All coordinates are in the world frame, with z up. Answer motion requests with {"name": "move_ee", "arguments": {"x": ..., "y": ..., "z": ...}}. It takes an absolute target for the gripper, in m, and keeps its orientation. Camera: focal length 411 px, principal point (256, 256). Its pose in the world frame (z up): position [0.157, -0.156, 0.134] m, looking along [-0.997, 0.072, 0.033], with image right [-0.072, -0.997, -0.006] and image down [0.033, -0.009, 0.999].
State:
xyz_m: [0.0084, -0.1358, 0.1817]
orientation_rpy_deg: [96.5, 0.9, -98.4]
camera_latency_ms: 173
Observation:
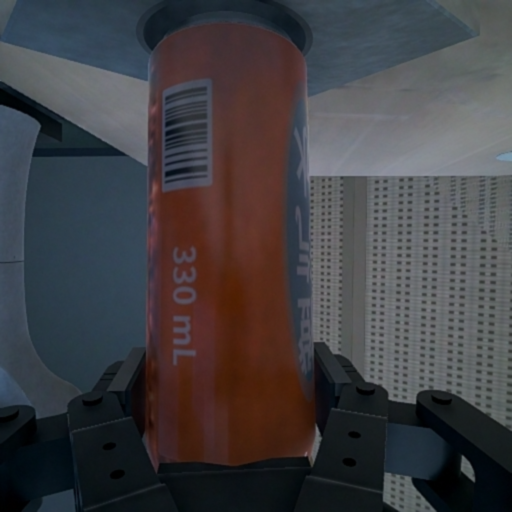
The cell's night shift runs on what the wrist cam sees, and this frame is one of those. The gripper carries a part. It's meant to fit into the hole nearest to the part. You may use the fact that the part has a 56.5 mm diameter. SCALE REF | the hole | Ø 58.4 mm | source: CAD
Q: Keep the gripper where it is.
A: {"name": "move_ee", "arguments": {"x": 0.0084, "y": -0.1358, "z": 0.1817}}
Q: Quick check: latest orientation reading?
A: [96.5, 0.9, -98.4]
